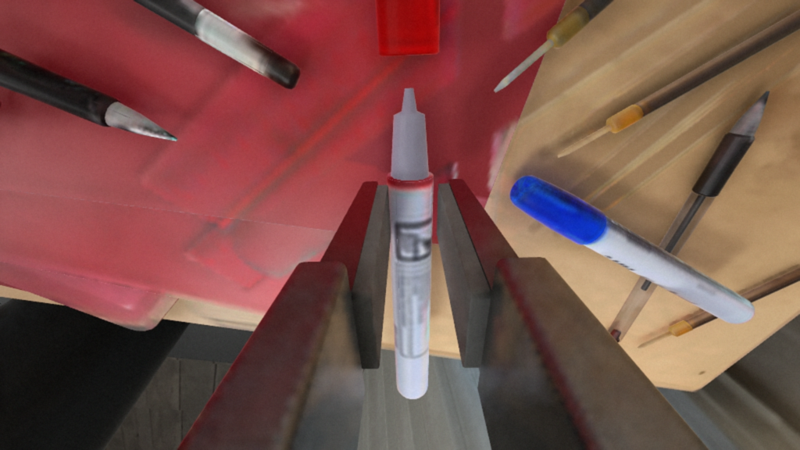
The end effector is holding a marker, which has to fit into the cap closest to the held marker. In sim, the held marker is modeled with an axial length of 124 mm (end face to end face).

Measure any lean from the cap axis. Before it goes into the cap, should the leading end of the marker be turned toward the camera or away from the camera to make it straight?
toward
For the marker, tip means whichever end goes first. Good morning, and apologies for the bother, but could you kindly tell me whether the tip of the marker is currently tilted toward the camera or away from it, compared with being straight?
Away
